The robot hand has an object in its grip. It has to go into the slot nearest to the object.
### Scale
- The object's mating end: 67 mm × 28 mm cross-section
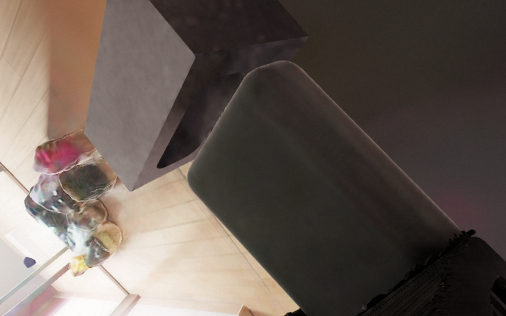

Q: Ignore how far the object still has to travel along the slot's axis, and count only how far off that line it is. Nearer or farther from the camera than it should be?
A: nearer
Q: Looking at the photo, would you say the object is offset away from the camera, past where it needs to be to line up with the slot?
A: No
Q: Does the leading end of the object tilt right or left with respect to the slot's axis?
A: left
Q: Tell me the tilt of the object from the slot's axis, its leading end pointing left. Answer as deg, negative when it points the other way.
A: 4
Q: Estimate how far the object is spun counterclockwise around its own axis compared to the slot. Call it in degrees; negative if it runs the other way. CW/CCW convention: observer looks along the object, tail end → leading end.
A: -1
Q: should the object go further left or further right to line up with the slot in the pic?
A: further left
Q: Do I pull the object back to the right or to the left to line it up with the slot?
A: left
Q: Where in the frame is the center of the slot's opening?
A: (197, 125)
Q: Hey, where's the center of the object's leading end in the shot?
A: (225, 121)
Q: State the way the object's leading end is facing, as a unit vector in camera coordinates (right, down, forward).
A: [-0.69, -0.73, 0.06]
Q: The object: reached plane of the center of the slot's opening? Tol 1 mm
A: no
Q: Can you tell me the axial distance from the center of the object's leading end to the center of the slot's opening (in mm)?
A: 15.6 mm
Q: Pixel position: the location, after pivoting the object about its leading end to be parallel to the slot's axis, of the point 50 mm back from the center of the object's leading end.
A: (309, 222)
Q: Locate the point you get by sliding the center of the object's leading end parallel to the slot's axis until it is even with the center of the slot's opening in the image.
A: (200, 90)
